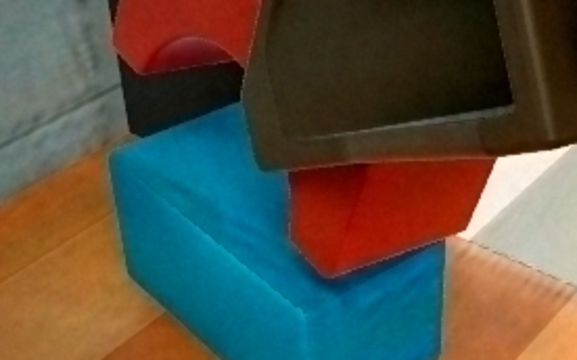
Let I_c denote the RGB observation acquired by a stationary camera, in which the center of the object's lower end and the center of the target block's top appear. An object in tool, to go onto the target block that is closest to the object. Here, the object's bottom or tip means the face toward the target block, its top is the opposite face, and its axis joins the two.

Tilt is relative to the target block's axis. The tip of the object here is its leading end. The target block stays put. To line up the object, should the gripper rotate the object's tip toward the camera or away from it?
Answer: Rotate the tip 5° toward the camera.

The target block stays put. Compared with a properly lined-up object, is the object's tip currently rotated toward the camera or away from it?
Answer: The tip is rotated 5° away from the camera.

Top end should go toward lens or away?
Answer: away

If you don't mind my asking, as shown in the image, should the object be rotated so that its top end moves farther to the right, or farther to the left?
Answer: Its top end should move 17° farther to the left.

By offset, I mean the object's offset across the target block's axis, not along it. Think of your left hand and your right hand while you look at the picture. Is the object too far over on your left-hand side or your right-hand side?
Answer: It's too far over on the right-hand side.

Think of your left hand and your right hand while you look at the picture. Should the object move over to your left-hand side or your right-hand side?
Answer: It should move over to the left-hand side.
